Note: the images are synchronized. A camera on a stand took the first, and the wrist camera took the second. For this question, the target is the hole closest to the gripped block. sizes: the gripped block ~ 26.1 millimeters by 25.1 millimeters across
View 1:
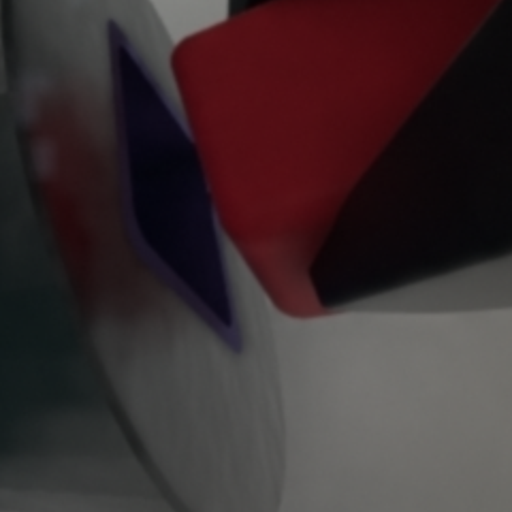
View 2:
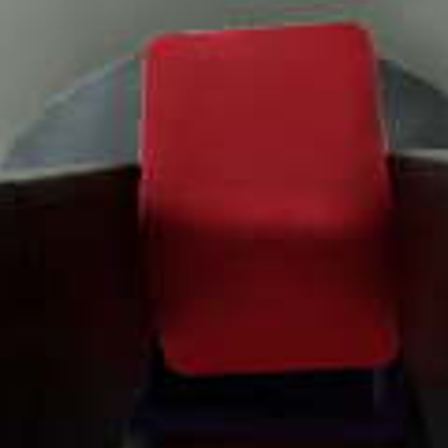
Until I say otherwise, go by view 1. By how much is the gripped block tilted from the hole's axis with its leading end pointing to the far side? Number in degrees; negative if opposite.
-5

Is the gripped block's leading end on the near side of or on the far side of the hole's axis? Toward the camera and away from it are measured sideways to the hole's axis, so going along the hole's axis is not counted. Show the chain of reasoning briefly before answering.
View 1: leading end at (221, 184), hole at (175, 184)
View 2: leading end at (277, 268), hole at (260, 287)
Let g be the gap along the axis, d the offset away from view 1's camera, and s the offset downward in view 1
s ≈ 1.3 mm
In view 1 it looks 4.5 mm out along the axis: 0.97 g + 0.24 d = 4.5
In view 2 it looks 2.0 mm out along the axis: 0.49 g + 0.72 d + 0.49 s = 2.0
Solving: g = 5.0 mm, d = -1.5 mm
So: near side

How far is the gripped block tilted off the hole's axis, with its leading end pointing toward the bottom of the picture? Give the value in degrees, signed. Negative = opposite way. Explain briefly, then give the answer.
Leading end at (221, 184)
10 mm back along its center line: (324, 155)
If it were straight, that would be at (325, 159)
The difference has a component of 4.0 px toward the top of the picture
At about 9.96 px/mm, that's 4.0 / 9.96 = 0.4 mm
Its tail end leans asin(0.4 / 10) = 2° that way, so its leading end points toward the bottom of the picture
So: 2

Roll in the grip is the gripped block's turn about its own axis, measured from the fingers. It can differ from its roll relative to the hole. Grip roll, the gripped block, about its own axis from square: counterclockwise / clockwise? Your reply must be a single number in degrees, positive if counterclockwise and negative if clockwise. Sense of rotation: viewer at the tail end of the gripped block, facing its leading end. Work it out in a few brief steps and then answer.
Across its leading end, its midline runs from (194, 103) to (254, 286)
Square in the fingers, that would run from (195, 104) to (254, 285)
So it's rolled about 1° counterclockwise
So: 1

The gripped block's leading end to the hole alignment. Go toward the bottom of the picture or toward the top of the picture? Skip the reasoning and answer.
up

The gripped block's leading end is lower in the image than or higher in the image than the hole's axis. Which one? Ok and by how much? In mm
1.3 mm lower

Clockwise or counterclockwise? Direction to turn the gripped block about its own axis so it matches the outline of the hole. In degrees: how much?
3° clockwise
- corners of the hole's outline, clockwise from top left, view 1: (116, 35), (201, 155), (235, 334), (135, 231)
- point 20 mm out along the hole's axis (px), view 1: (381, 132)
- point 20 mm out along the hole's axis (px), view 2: (262, 186)
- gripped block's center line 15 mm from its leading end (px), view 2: (267, 184)
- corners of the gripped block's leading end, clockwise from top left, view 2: (170, 177), (374, 165), (400, 373), (167, 384)
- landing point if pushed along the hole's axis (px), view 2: (276, 292)
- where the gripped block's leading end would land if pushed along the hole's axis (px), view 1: (176, 195)

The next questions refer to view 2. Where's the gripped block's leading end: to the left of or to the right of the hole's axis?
right

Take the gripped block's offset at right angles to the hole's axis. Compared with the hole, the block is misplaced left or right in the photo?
Right

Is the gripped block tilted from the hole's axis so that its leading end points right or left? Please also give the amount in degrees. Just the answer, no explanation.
5° right

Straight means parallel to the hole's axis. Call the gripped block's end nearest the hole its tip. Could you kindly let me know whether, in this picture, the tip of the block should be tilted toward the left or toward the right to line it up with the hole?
The tip should be tilted toward the left.
